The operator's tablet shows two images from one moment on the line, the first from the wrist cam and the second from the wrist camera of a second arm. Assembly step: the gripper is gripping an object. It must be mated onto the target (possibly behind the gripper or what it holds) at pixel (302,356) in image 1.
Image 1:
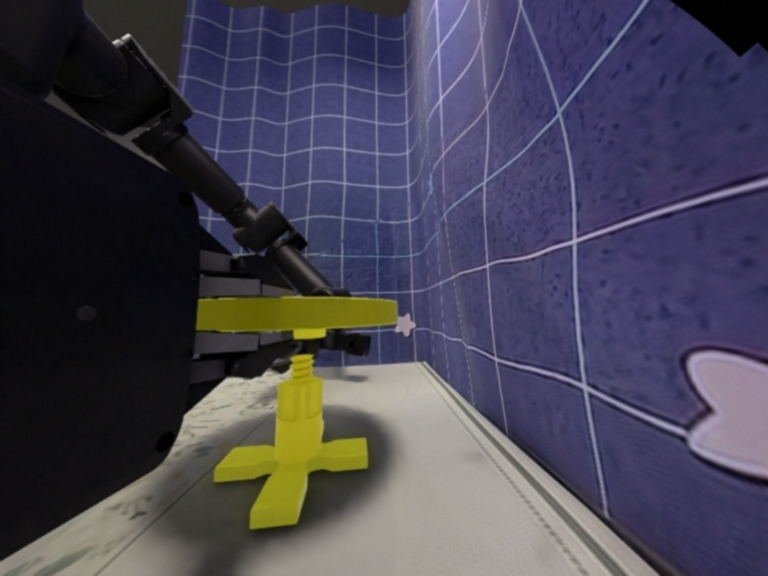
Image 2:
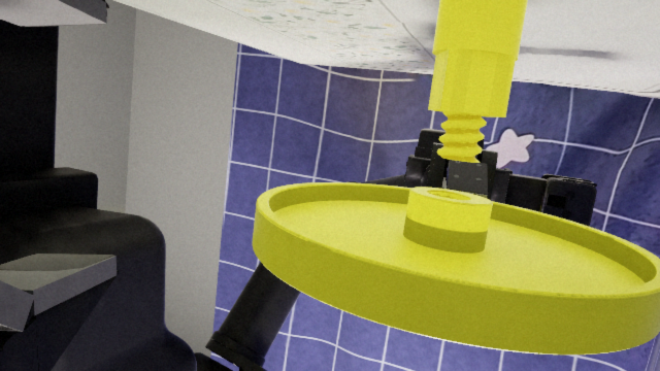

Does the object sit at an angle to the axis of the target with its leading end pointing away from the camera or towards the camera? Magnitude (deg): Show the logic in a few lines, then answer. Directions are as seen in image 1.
If it were straight, the object would be seen about 85° from end-on
It's seen about 85° from end-on
Its back end leans 85 - 85 = 0°
So: 0°
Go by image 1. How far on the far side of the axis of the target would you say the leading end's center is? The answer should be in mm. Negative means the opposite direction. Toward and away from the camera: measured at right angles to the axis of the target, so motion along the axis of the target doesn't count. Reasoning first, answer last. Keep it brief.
Image 1: leading end at [304, 337], target at [302, 356]
Image 2: leading end at [450, 194], target at [459, 159]
Let g be the gap along the axis, d the offset away from image 1's camera, and s the offset to the right in image 1
s ≈ 1.7 mm
In image 1 it looks 18.9 mm out along the axis: 0.99 g + 0.15 d = 18.9
In image 2 it looks -1.6 mm across the axis (right is positive): -0.37 d + 0.93 s = -1.6
Solving: g = 17.8 mm, d = 8.6 mm
So: 8.6
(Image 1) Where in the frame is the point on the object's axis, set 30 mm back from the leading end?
[305, 308]
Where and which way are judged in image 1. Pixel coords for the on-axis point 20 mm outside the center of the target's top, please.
[303, 335]
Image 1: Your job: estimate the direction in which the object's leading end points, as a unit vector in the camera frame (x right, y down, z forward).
[0.02, 0.99, -0.12]
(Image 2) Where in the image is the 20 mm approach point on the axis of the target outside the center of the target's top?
[453, 197]
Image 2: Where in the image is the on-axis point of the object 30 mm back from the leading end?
[441, 251]
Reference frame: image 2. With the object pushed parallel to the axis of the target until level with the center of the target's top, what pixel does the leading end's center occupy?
[456, 160]
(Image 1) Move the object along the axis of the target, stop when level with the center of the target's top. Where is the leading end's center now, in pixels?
[304, 354]
